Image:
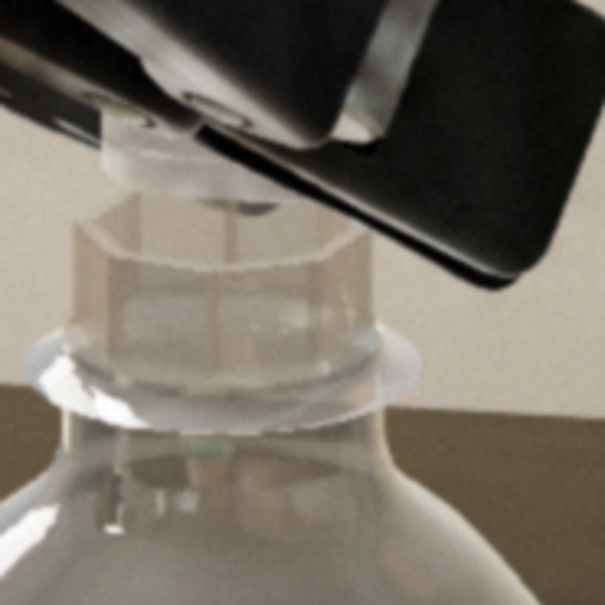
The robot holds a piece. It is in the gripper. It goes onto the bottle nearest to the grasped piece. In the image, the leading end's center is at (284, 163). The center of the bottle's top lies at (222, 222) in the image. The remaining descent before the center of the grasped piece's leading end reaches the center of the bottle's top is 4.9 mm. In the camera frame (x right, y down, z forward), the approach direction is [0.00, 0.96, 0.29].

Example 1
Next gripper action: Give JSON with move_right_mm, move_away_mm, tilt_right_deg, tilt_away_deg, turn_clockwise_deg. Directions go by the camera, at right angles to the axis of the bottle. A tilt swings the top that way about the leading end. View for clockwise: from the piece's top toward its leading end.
{"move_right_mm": -4.9, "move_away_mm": 0.1, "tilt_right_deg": 1, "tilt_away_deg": -7, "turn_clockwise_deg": 0}
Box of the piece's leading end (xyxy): [102, 125, 467, 202]
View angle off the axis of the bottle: 71°
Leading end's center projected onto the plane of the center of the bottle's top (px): (284, 222)
